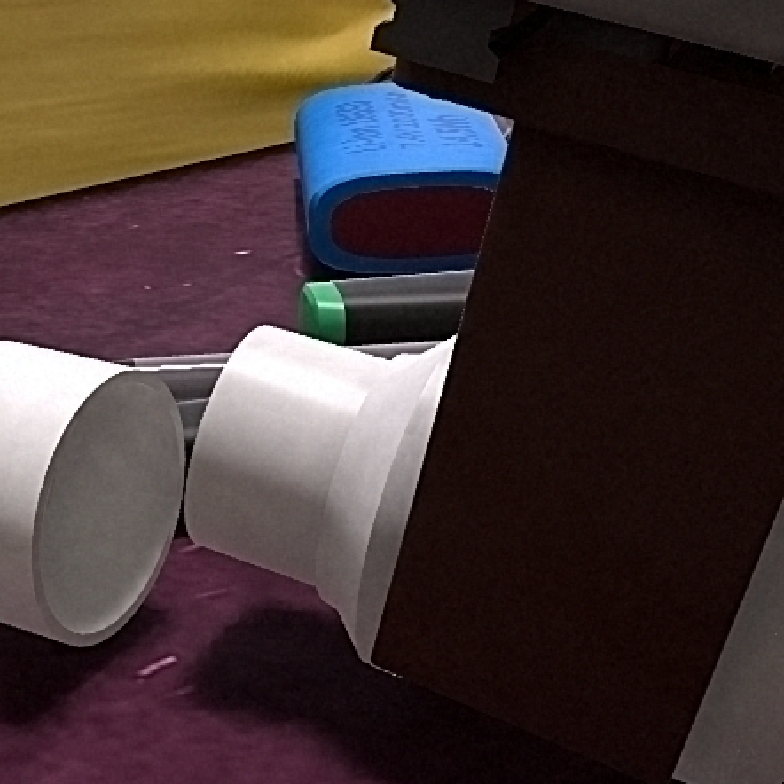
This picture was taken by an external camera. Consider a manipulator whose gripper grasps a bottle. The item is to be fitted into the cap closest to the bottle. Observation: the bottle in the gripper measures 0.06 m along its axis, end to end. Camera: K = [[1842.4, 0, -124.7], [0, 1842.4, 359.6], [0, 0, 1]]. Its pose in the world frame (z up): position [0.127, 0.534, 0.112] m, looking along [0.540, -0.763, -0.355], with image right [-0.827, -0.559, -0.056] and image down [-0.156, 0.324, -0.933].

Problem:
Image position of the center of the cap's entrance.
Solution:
[112, 508]

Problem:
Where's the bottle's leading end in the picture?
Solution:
[234, 436]

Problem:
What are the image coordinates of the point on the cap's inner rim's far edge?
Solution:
[172, 520]

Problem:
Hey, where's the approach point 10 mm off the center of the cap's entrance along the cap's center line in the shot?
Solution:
[194, 530]

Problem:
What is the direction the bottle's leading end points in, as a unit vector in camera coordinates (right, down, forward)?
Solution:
[-0.83, -0.28, 0.48]

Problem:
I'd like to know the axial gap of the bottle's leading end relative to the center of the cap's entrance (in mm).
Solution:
8

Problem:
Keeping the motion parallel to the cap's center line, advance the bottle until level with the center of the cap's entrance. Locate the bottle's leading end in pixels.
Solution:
[171, 421]

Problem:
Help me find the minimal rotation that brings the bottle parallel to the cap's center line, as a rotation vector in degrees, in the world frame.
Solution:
[1, 8, -6]

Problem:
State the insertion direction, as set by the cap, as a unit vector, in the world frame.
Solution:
[1.00, -0.09, 0.00]

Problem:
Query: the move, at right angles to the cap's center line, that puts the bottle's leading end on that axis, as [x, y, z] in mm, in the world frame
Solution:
[1.1, 12.0, -5.8]

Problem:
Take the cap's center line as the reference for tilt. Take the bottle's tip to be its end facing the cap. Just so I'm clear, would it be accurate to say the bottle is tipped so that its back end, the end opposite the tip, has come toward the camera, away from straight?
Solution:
No

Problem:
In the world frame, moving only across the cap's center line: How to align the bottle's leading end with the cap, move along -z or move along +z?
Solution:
-z

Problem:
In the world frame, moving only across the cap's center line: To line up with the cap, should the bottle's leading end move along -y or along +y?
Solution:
+y

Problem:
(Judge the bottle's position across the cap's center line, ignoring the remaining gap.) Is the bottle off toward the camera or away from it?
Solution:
away

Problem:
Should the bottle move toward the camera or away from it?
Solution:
toward
